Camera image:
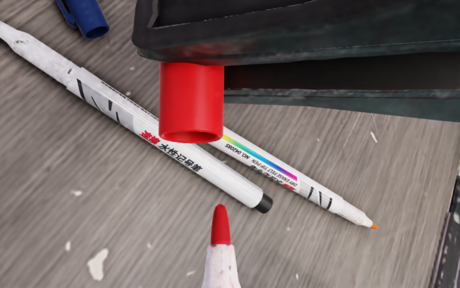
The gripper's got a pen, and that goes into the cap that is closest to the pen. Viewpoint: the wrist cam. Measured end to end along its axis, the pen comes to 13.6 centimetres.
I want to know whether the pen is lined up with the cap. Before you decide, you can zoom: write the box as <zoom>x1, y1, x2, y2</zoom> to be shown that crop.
<zoom>90, 78, 300, 288</zoom>
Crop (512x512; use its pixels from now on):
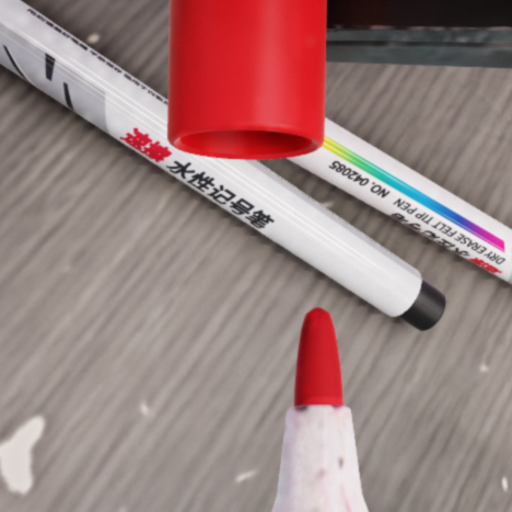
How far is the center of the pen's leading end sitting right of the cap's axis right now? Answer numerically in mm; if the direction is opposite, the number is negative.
+5.2
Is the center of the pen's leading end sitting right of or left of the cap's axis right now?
Right
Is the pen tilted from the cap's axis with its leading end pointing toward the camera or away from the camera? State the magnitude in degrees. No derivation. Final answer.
Away, 13 degrees
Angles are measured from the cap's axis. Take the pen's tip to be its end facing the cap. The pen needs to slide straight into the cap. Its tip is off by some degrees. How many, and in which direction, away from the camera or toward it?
13 degrees, away from the camera.
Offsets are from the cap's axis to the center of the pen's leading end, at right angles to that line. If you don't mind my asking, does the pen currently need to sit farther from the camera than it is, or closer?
closer
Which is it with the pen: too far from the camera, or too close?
Too far from the camera, 5.1 mm.
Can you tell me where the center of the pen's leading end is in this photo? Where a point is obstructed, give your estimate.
[317, 308]
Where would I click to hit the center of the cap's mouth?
[246, 145]
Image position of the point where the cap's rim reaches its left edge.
[179, 145]
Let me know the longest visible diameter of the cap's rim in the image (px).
132 px
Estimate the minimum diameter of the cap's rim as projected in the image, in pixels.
27 px
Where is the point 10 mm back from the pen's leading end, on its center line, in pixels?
[319, 453]
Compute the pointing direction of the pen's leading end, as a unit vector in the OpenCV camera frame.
[-0.02, -0.92, 0.40]
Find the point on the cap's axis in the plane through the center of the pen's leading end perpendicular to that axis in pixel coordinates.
[243, 308]
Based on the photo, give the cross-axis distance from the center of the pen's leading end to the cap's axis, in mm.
7.2 mm
